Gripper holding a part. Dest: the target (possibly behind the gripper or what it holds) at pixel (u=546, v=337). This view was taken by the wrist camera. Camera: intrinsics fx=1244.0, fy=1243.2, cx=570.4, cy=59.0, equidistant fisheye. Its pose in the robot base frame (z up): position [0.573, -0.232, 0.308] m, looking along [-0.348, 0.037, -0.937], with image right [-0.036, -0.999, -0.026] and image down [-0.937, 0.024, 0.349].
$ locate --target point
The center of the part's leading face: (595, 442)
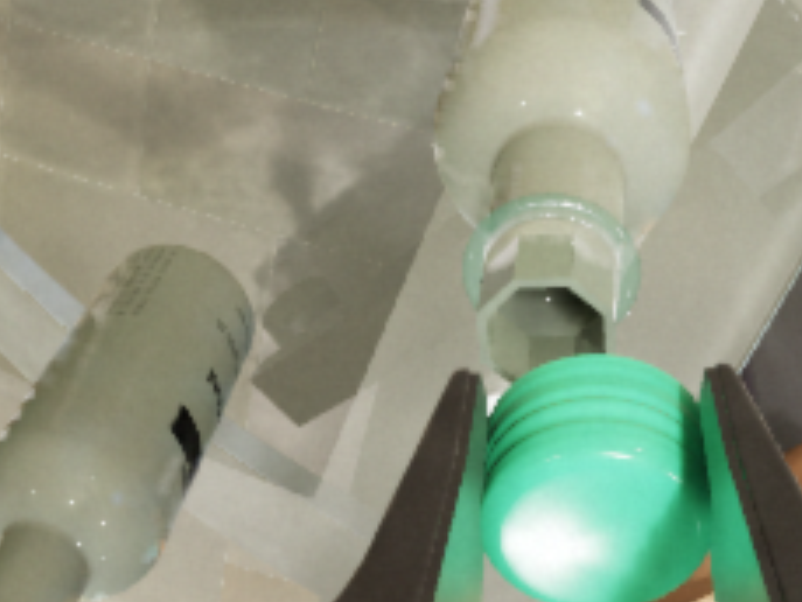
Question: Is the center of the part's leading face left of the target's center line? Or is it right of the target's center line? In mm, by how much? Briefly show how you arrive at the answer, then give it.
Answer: Leading end at (595, 442), target at (546, 337)
Gap along the axis ≈ 29.8 mm
Pushed straight on, it lands at (597, 307)
Its miss has a component of 49.9 px right
Scale that way ≈ 7.33 px/mm
Offset = 49.9 / 7.33 = 6.8 mm
So: Right, 6.8 mm

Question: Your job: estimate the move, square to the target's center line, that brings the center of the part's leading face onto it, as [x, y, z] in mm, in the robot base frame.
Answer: [-4.7, 7.2, 0.0]

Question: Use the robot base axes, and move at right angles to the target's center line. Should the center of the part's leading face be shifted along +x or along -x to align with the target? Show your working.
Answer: Move right ≈ -6.8 mm, along [-0.07, -1.00, 0.00]
Move farther from the camera ≈ 5.2 mm, along [-1.00, 0.07, 0.00]
x: -6.8 × -0.07 + 5.2 × -1.0 = -4.7 mm
So: -x

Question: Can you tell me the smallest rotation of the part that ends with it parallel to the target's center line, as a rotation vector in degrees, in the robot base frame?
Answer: [-1, 1, 0]

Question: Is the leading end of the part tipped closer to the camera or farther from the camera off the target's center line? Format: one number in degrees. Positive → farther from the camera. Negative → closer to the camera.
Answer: -1

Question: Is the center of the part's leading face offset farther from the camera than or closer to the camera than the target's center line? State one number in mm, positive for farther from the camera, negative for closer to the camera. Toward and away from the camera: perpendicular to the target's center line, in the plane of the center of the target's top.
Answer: -5.2
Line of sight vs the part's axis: 39°
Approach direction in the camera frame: [0.03, -0.35, 0.94]
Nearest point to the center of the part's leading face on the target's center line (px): (535, 474)
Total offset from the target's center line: 8.6 mm
